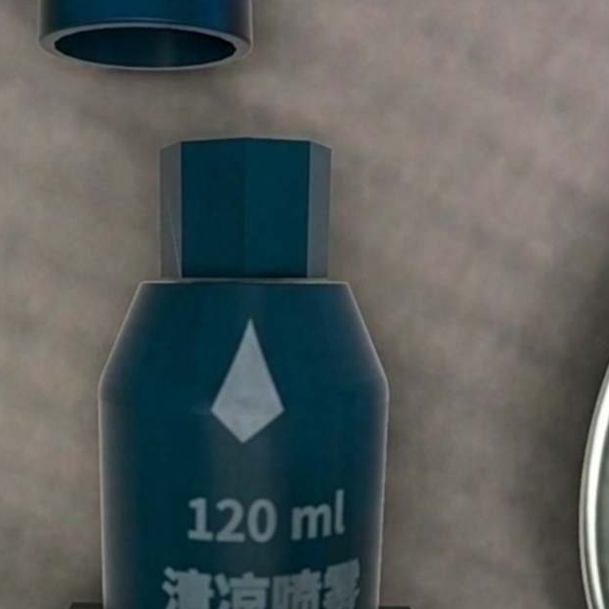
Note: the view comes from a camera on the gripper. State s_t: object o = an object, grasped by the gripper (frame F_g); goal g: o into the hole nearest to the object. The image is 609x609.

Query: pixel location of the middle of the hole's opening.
[145, 48]
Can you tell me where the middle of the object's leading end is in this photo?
[245, 149]
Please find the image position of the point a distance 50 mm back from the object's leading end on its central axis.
[241, 501]
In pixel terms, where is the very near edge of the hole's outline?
[140, 26]
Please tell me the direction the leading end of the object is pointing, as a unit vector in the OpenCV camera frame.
[0.00, -0.97, -0.24]
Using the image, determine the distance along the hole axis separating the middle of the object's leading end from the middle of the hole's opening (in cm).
1.31 cm
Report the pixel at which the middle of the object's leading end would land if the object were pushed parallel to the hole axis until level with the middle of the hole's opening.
[247, 45]
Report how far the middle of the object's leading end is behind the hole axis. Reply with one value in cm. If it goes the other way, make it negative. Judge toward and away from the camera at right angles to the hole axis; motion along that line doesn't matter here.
-0.28
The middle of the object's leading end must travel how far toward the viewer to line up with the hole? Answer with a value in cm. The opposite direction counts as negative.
-0.28
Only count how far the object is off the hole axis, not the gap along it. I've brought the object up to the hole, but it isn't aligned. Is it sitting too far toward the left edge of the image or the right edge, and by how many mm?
The right edge, 13.8 mm
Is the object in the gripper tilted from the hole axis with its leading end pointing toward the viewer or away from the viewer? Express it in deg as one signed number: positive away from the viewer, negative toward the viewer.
0.5
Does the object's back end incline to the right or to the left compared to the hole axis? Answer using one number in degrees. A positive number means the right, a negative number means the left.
0.5
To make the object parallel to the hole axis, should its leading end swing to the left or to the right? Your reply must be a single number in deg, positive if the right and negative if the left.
0.5
